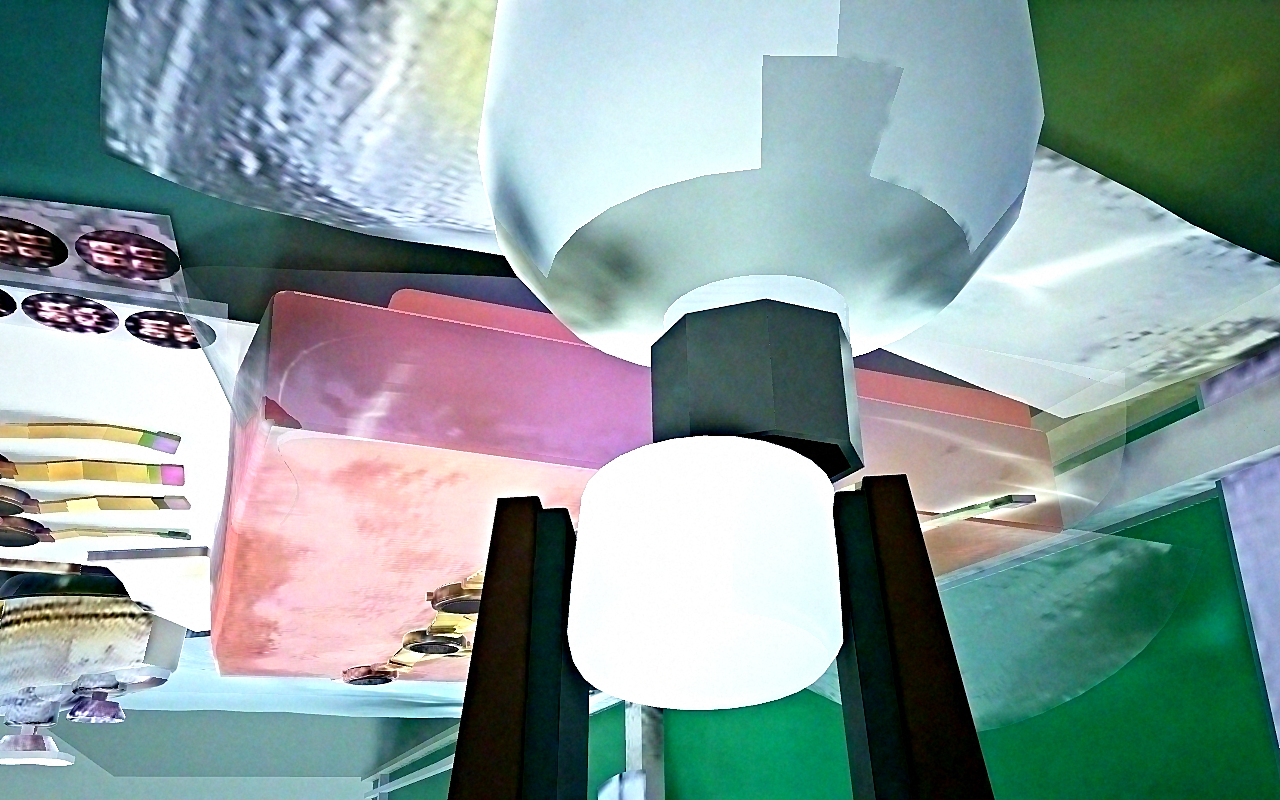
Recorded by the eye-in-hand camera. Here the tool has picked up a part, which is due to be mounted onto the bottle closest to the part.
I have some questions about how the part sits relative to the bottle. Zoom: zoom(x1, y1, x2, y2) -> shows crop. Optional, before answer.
zoom(320, 250, 830, 760)
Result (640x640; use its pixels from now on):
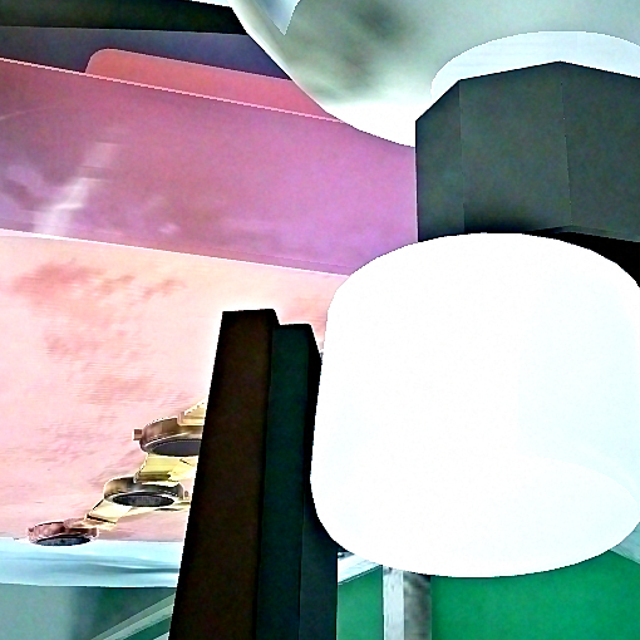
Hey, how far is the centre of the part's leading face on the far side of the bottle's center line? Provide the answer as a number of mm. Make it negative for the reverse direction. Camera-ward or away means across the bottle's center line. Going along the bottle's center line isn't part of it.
0
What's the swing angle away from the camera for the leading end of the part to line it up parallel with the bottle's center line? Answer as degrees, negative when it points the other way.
-14
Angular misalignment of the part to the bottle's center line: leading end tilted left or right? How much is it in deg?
0°
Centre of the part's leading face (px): (485, 322)
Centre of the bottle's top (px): (553, 272)
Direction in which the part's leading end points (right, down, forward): [0.00, -0.81, 0.59]
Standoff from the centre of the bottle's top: 4 mm
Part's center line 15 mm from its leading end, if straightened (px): (493, 493)
